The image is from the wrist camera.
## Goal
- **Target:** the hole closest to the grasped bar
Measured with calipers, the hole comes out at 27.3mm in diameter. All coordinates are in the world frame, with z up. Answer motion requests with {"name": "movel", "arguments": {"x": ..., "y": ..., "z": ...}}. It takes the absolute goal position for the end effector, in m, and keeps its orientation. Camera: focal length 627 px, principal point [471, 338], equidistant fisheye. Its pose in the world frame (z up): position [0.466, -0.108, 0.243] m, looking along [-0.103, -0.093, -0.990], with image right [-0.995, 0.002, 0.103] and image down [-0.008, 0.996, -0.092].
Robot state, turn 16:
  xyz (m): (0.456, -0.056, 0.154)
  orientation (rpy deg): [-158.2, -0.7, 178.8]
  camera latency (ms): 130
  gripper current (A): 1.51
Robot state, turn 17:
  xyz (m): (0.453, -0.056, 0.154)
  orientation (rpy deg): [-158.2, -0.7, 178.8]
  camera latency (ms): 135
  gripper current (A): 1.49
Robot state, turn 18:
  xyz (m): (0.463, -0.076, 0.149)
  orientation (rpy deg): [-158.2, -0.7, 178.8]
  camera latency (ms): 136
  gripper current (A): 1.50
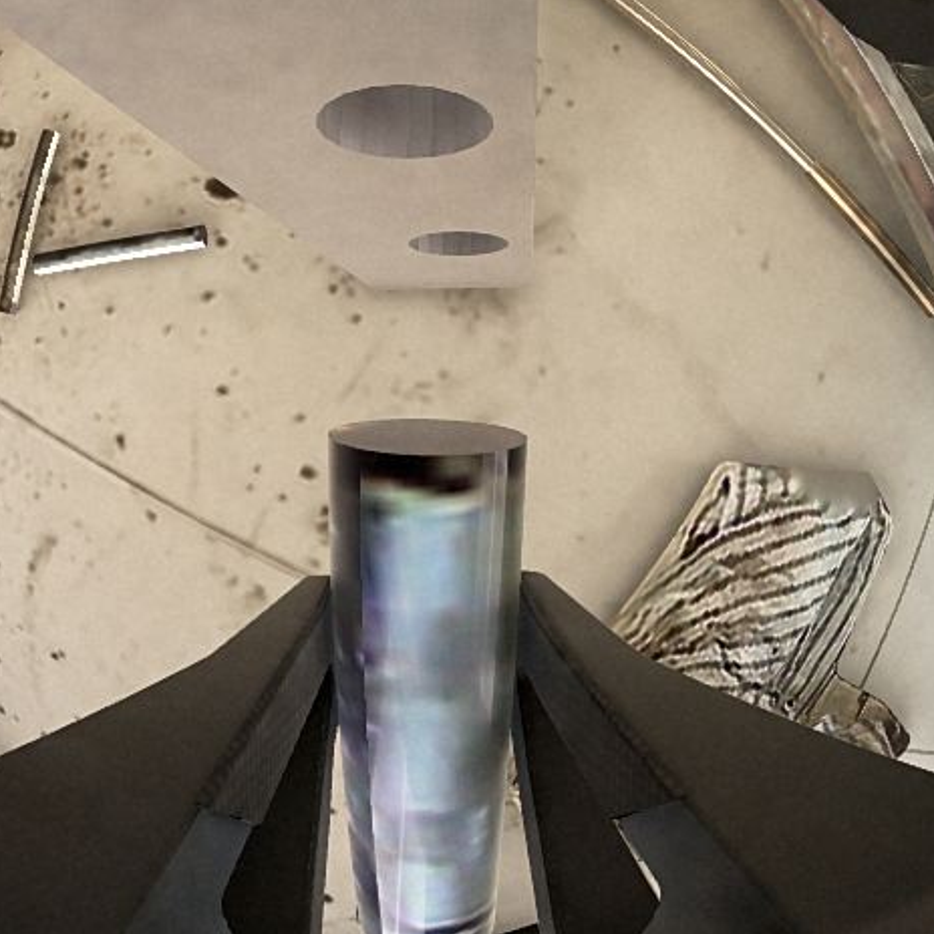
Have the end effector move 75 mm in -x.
{"name": "movel", "arguments": {"x": 0.388, "y": -0.076, "z": 0.149}}
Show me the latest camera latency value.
136 ms
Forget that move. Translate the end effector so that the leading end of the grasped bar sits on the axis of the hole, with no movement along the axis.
{"name": "movel", "arguments": {"x": 0.467, "y": -0.076, "z": 0.143}}
